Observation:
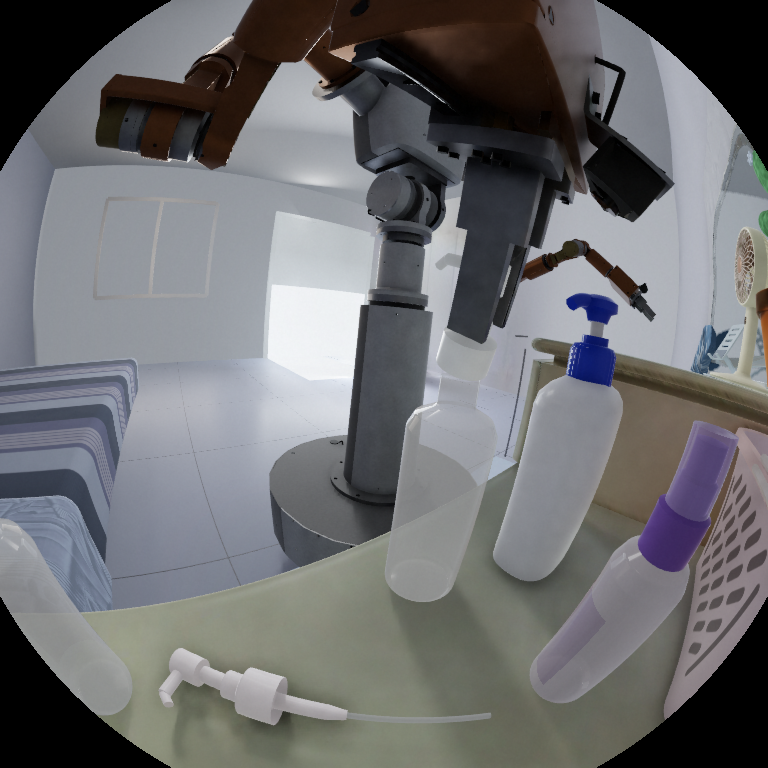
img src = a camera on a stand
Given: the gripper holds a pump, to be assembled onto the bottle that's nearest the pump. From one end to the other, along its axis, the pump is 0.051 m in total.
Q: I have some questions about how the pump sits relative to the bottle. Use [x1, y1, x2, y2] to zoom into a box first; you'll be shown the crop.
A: [400, 310, 520, 430]
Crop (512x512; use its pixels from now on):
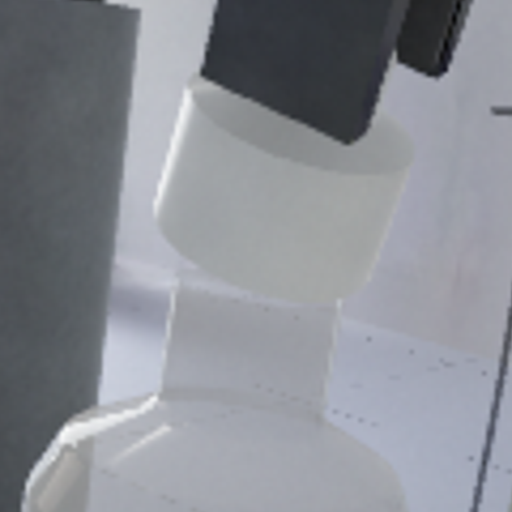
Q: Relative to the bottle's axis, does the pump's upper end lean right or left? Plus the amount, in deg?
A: Right, 7.3°
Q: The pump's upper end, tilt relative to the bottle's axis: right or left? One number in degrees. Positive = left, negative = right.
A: -7.3
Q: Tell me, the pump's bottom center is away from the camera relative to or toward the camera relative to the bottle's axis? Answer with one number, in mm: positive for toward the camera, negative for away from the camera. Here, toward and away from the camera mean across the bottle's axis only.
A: -0.6
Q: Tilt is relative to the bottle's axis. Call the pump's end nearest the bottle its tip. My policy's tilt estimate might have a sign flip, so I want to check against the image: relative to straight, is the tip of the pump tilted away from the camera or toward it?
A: The tip is tilted away from the camera.
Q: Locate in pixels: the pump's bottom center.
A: [263, 239]
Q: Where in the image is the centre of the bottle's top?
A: [240, 405]
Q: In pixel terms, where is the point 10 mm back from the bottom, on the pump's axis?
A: [286, 158]
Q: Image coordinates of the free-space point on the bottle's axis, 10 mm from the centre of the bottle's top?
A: [254, 318]
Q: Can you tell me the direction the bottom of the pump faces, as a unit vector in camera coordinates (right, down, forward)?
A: [-0.13, 0.83, 0.54]
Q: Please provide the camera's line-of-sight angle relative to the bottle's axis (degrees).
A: 74.9°
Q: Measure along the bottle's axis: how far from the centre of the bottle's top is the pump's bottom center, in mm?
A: 18.6 mm
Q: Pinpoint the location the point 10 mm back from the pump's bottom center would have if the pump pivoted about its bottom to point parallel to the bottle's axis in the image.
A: [275, 149]
